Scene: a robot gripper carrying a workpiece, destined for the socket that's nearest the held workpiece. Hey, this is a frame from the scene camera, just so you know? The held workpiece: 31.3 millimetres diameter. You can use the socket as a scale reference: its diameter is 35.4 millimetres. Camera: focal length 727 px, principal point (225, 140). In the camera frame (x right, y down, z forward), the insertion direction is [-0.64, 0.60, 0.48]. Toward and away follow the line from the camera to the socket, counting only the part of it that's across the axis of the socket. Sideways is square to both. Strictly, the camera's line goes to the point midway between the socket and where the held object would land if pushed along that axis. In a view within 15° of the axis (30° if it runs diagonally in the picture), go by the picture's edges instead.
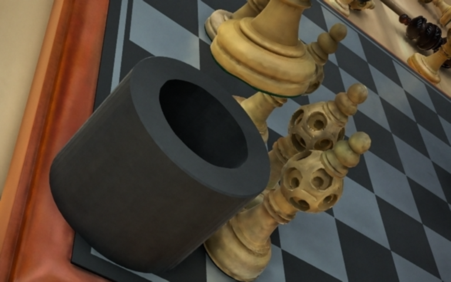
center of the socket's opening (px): (205, 122)
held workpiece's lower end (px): (257, 70)
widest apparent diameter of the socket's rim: 113 px
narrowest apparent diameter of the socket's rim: 55 px
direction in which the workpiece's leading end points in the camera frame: [-0.37, 0.81, 0.46]
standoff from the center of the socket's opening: 24.9 mm
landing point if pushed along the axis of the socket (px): (205, 121)
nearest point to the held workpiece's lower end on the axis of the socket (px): (257, 71)
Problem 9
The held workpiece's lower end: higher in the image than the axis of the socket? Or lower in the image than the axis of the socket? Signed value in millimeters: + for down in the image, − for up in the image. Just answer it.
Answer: -0.1
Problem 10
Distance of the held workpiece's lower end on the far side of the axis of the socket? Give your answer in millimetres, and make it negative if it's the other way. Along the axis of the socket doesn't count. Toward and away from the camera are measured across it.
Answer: 0.7
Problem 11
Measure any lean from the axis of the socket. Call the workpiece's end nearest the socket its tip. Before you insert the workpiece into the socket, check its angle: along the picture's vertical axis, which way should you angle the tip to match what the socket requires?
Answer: Up
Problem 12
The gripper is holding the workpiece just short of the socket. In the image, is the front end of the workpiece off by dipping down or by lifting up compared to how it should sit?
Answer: down
